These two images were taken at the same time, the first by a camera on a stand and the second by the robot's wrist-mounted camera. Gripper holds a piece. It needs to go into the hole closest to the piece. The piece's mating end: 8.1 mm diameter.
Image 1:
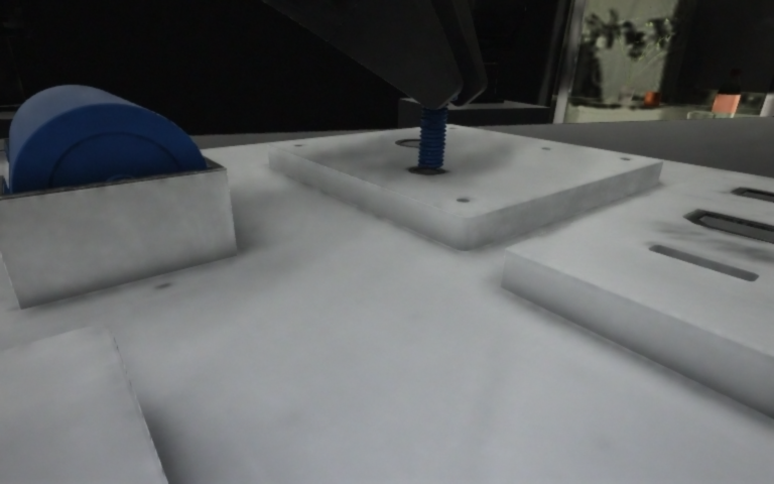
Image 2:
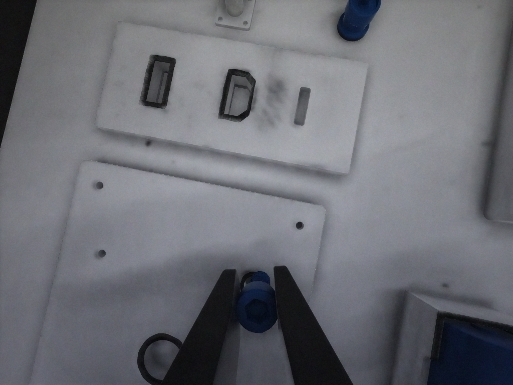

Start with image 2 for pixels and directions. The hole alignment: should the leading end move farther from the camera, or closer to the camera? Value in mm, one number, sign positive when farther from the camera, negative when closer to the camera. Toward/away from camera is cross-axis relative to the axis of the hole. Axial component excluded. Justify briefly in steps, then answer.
Image 2: leading end at x=260, y=280, hole at x=253, y=286
Image 1: leading end at x=430, y=165, hole at x=426, y=170
Let g be the gap along the axis, d the offset away from image 2's camera, and s the offset to the right in image 2
s ≈ 2.4 mm
In image 2 it looks -2.5 mm out along the axis: 0.33 g + 0.94 d - 0.03 s = -2.5
In image 1 it looks 1.5 mm out along the axis: 0.97 g + 0.15 d - 0.18 s = 1.5
Solving: g = 2.5 mm, d = -3.5 mm
Final answer: 3.5

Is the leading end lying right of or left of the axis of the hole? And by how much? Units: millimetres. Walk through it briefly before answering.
Leading end at x=260, y=280, hole at x=253, y=286
Gap along the axis ≈ 2.5 mm
Pushed straight in, it lands at x=260, y=278
Its miss has a component of 5.7 px right
Scale that way ≈ 2.36 px/mm
Offset = 5.7 / 2.36 = 2.4 mm
Final answer: 2.4 mm right

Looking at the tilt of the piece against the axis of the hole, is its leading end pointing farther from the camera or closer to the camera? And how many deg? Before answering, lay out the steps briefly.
Leading end at x=260, y=280
20 mm back along its center line: x=258, y=300
If it were straight, that would be at x=259, y=300
The difference has a component of 0.6 px closer to the camera
At about 3.12 px/mm, that's 0.6 / 3.12 = 0.2 mm
Its tail end leans asin(0.2 / 20) = 1° that way, so its leading end points farther from the camera
Final answer: 1° farther

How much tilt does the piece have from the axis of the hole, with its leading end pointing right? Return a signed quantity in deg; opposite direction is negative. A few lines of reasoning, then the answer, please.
Leading end at x=260, y=280
20 mm back along its center line: x=258, y=300
If it were straight, that would be at x=259, y=300
The difference has a component of 1.2 px left
At about 3.06 px/mm, that's 1.2 / 3.06 = 0.4 mm
Its tail end leans asin(0.4 / 20) = 1° that way, so its leading end points right
Final answer: 1
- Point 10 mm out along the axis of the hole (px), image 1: x=428, y=139
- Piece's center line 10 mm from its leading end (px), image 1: x=432, y=133
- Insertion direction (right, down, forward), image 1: [-0.02, 0.92, 0.39]
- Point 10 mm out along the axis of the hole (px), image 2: x=252, y=295
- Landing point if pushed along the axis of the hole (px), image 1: x=429, y=173

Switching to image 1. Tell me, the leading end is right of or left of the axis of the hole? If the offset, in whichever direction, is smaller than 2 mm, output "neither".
neither

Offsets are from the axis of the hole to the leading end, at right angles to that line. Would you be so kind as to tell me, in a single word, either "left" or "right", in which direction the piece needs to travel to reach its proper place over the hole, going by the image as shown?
left
